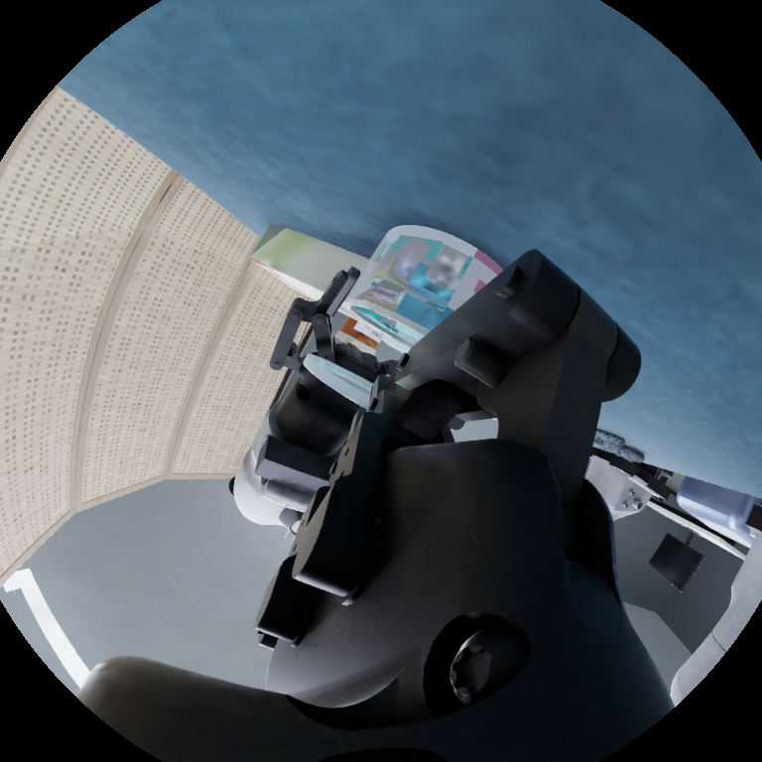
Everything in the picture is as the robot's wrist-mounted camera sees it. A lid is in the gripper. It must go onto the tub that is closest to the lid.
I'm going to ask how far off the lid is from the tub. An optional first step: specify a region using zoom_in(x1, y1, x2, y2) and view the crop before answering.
zoom_in(290, 220, 590, 520)
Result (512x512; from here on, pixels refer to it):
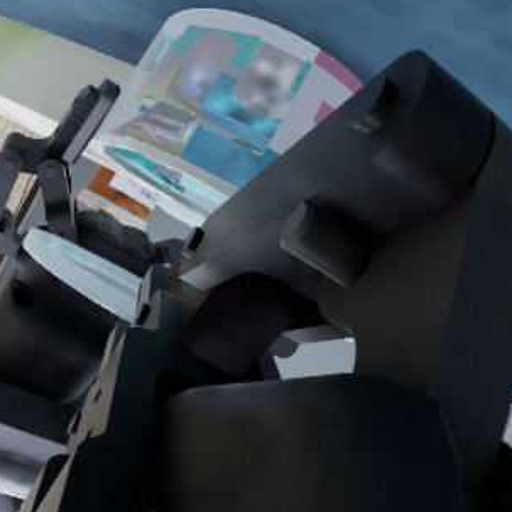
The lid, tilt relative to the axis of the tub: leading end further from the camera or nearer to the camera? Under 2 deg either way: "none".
none
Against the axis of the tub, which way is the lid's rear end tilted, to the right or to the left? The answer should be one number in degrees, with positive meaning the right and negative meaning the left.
0
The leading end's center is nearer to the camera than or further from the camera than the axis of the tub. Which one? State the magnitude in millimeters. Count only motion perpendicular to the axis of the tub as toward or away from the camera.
Hard to tell from this view: probably between 9 mm nearer and 14 mm further. A closer look or another angle would help.
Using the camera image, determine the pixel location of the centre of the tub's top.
(207, 206)
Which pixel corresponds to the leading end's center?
(156, 296)
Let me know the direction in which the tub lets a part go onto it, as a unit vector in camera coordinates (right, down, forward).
[0.48, -0.88, -0.05]
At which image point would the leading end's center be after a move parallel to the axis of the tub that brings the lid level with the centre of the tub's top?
(206, 203)
